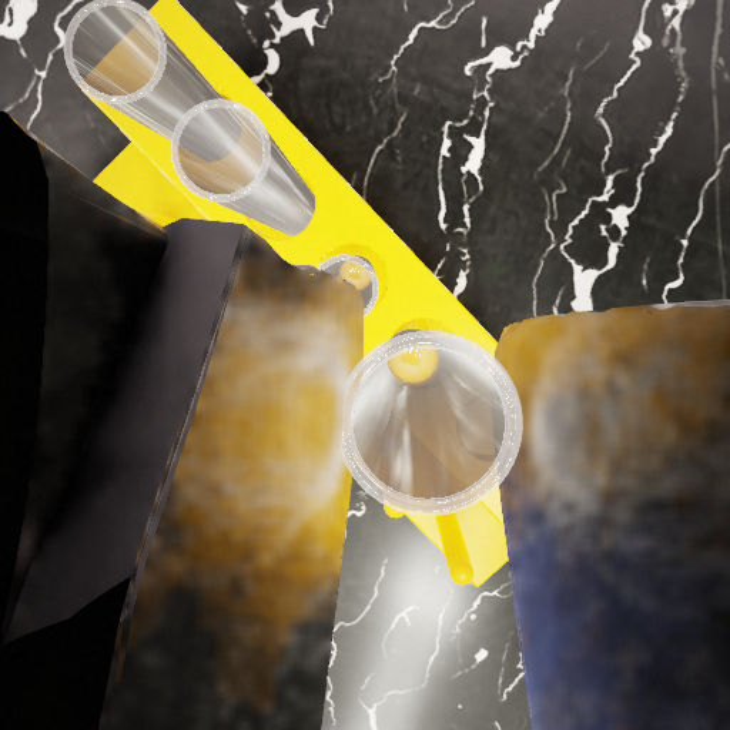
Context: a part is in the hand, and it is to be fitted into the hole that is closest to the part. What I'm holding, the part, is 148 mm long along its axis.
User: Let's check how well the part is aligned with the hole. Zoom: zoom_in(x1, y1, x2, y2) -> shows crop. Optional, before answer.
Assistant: zoom_in(310, 260, 500, 450)
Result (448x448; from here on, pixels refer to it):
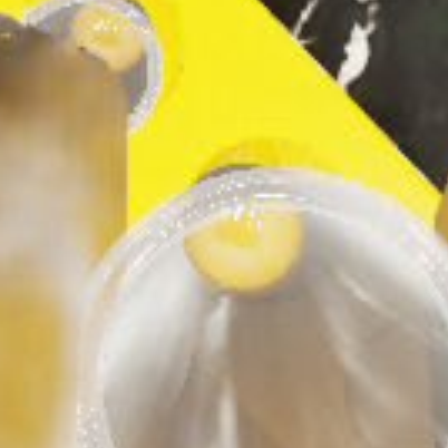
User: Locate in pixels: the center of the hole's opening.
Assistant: [266, 220]
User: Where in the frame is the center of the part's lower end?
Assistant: [241, 228]
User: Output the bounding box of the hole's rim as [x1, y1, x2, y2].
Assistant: [183, 137, 349, 302]
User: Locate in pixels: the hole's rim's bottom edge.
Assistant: [265, 303]
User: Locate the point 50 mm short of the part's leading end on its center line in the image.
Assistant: [246, 250]
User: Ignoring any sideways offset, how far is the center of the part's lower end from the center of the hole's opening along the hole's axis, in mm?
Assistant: Unclear from nearly end-on: probably 13 to 39 mm. A look from the side would help.
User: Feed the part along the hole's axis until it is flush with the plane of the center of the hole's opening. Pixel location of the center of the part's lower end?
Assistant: [228, 196]
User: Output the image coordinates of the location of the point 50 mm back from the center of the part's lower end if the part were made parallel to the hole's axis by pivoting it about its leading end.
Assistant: [269, 298]
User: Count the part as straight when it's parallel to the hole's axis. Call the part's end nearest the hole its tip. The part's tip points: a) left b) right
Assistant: b
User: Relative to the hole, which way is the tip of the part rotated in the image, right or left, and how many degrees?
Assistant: Right, 2 degrees
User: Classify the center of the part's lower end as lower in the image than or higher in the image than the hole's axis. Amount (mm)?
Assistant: higher, 3.2 mm
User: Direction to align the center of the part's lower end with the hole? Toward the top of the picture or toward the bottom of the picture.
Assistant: down
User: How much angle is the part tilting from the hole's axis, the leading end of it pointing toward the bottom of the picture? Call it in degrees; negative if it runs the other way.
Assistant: 5
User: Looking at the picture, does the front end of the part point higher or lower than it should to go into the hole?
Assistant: lower
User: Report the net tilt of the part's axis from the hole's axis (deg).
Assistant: 5°
